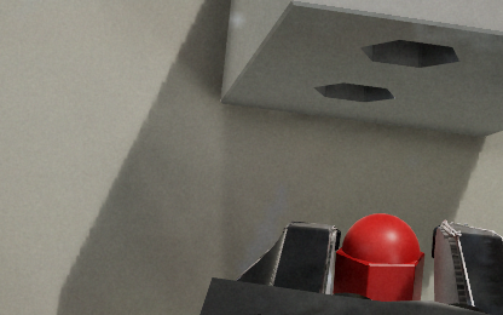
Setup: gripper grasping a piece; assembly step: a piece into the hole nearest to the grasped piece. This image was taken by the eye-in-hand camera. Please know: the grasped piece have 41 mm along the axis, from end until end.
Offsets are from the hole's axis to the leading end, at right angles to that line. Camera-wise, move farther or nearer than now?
Farther
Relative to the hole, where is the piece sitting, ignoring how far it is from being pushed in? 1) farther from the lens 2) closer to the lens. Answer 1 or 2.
2
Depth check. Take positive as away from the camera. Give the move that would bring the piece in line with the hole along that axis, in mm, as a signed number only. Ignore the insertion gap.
+5.7
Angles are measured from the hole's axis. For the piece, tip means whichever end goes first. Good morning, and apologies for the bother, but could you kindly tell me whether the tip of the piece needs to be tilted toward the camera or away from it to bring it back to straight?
Away
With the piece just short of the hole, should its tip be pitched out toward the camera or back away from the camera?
Back away from the camera
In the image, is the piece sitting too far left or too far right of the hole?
Left
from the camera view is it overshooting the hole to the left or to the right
to the left
